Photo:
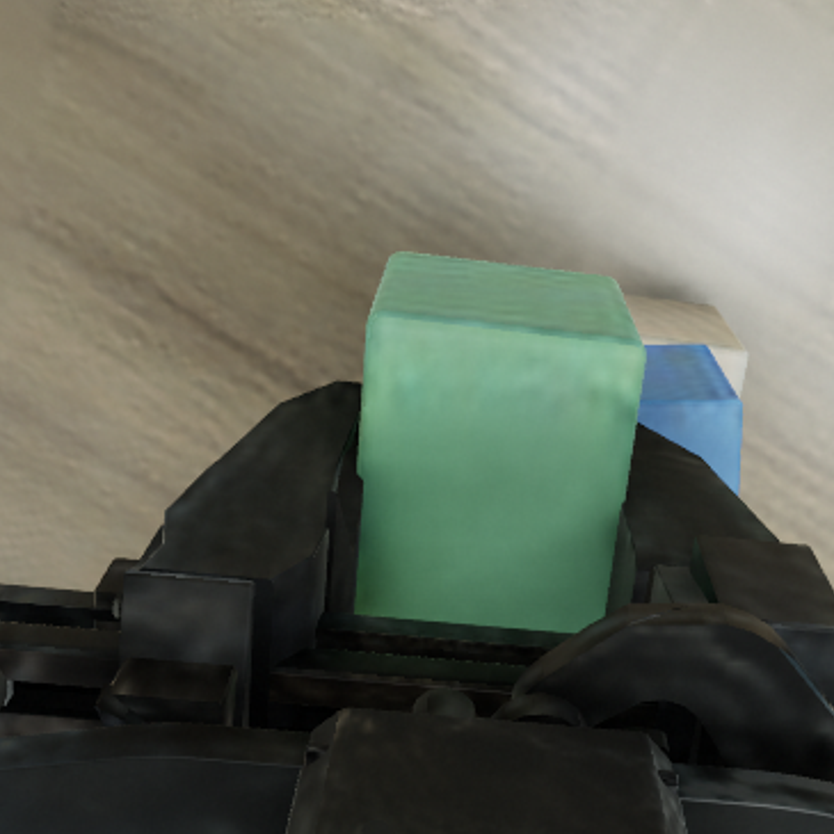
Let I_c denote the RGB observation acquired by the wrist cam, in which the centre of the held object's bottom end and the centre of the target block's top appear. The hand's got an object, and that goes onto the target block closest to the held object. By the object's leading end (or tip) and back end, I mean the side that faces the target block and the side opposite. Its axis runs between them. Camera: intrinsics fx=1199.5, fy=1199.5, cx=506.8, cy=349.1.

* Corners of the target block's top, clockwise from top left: (535, 403), (744, 396), (735, 767), (545, 773)
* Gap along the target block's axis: 5.6 mm
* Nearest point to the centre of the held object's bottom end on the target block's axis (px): (644, 613)
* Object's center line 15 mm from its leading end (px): (482, 520)
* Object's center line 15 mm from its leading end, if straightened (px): (481, 518)
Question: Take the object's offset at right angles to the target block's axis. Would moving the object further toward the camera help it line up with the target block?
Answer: No
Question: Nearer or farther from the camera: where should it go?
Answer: farther
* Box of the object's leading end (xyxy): [357, 248, 620, 670]
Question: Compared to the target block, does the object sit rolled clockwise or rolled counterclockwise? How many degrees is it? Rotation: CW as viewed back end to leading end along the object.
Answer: 8° clockwise
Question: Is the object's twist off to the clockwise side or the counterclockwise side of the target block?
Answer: clockwise
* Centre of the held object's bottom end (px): (482, 471)
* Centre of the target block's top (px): (640, 594)
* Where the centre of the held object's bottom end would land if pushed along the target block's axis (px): (482, 455)
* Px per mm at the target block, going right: 7.0
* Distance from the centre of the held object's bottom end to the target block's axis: 30.8 mm
